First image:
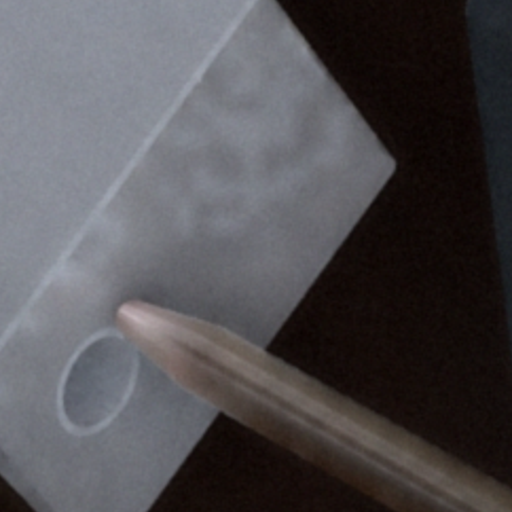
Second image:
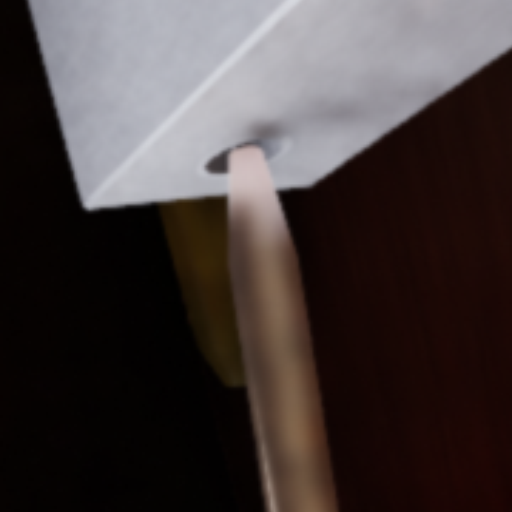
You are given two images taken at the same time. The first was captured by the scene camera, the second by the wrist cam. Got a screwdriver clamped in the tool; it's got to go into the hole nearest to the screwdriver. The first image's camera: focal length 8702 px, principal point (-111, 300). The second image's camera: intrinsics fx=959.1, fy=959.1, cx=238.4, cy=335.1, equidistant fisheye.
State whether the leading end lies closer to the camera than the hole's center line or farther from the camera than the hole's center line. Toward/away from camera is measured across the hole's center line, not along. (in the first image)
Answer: Closer

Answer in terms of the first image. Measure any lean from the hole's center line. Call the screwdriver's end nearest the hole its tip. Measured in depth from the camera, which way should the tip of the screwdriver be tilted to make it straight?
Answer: Toward the camera

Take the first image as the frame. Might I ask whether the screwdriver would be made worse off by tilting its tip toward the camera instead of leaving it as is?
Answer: No

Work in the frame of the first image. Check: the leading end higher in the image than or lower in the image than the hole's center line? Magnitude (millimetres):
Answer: 5.9 mm higher

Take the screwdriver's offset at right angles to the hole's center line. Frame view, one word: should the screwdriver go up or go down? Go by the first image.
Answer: down
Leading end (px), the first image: (129, 316)
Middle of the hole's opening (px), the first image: (97, 381)
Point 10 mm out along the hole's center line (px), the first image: (184, 425)
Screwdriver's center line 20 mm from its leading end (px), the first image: (281, 403)
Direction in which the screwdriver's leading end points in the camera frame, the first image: [-0.59, -0.34, 0.73]
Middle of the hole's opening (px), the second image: (245, 156)
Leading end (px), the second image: (245, 152)
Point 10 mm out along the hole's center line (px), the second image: (276, 253)
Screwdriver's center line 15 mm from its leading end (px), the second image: (271, 315)
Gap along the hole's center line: 1.7 mm
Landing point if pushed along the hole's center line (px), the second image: (239, 135)
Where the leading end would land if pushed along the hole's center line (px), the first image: (114, 309)

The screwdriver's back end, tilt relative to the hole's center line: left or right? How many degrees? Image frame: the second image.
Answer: 8 deg left

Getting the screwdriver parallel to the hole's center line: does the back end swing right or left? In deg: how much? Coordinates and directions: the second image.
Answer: 8 deg right

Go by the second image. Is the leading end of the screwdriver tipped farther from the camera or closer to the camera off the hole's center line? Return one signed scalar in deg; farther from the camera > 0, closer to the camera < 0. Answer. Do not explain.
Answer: 1
